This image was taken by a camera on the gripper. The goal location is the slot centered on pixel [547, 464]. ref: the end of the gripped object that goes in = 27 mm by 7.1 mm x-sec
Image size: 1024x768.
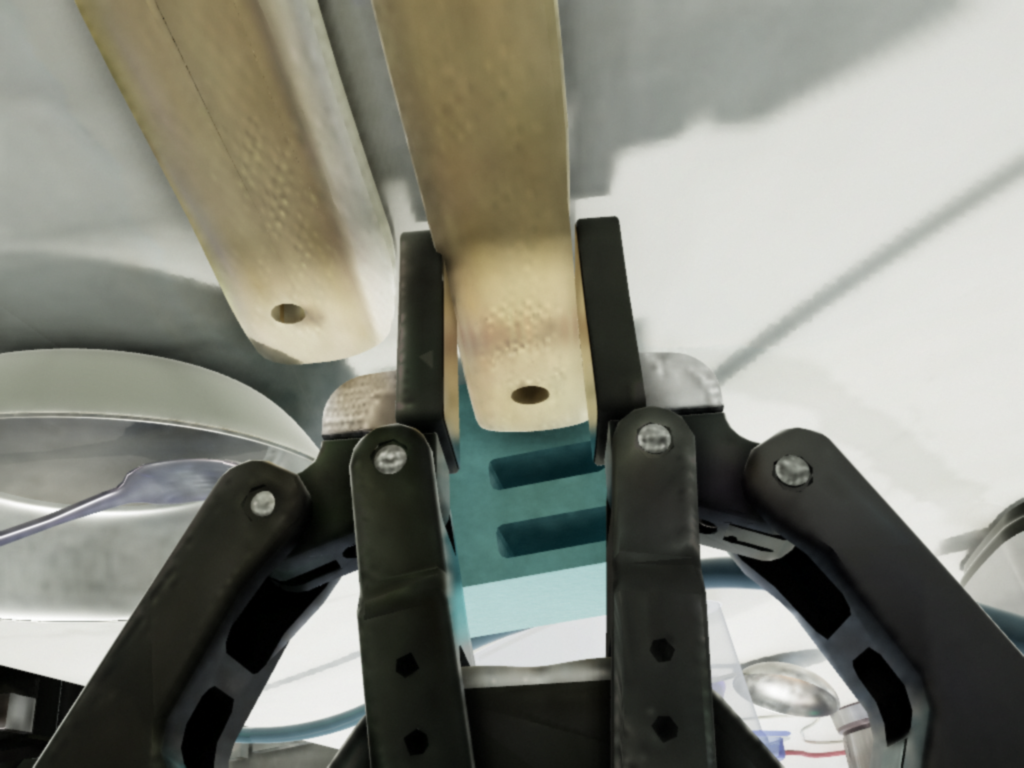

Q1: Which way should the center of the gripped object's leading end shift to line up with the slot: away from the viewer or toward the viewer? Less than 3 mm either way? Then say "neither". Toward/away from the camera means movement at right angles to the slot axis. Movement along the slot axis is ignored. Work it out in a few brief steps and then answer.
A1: Leading end at [537, 420], slot at [547, 464]
Gap along the axis ≈ 7.7 mm
Pushed straight in, it lands at [542, 434]
Its miss has a component of 30.3 px away from the viewer
Scale that way ≈ 3.8 px/mm
Offset = 30.3 / 3.8 = 8.0 mm
Answer: Toward
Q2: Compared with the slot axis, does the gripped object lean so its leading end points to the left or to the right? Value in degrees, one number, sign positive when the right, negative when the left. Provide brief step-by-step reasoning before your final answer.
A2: Leading end at [537, 420]
50 mm back along its center line: [518, 299]
If it were straight, that would be at [495, 305]
The difference has a component of 23.4 px to the right
At about 5.38 px/mm, that's 23.4 / 5.38 = 4.3 mm
Its back end leans asin(4.3 / 50) = 5° that way, so its leading end points to the left
Answer: -5
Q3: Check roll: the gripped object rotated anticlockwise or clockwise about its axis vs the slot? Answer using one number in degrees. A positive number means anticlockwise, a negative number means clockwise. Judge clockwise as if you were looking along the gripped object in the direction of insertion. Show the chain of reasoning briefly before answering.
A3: Across its leading end, its midline runs from [498, 424] to [575, 417]
Matched to the slot, that would run from [498, 426] to [575, 414]
So it's rolled about 4° clockwise
Answer: -4
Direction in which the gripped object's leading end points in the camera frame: [0.09, 0.48, 0.87]
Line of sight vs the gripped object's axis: 27°
